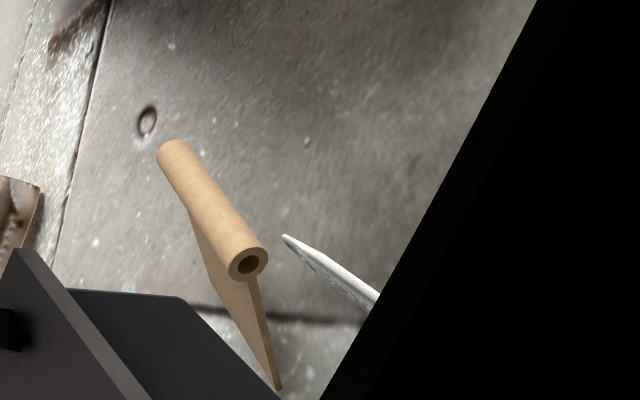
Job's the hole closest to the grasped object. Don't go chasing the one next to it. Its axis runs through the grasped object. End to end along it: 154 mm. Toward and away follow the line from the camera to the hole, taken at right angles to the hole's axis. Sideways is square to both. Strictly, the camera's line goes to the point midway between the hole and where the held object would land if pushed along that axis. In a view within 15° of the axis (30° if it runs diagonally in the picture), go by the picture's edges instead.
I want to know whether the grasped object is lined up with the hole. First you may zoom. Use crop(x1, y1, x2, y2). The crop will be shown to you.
crop(180, 130, 350, 300)
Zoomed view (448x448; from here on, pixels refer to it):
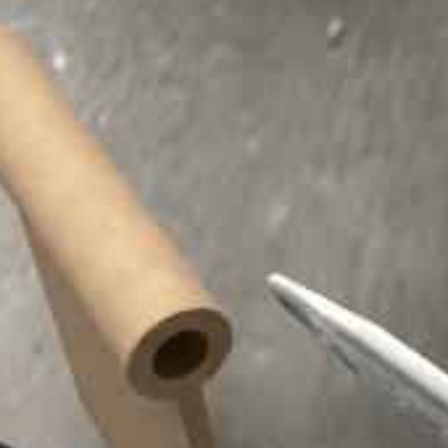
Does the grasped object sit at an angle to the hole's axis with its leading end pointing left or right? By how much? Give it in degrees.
Left, 13°
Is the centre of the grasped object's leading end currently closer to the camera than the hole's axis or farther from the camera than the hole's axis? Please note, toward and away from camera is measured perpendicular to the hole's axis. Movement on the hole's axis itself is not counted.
Closer
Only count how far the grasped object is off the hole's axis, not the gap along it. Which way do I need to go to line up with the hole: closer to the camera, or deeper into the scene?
Deeper into the scene.
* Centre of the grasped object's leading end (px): x=272, y=282
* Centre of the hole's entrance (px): x=181, y=354
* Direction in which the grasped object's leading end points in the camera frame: [-0.69, -0.44, 0.58]
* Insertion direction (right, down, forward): [-0.50, -0.55, 0.67]
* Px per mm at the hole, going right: 9.9
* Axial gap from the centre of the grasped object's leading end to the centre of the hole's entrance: 0.1 cm
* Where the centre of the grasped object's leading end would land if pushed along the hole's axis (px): x=266, y=273
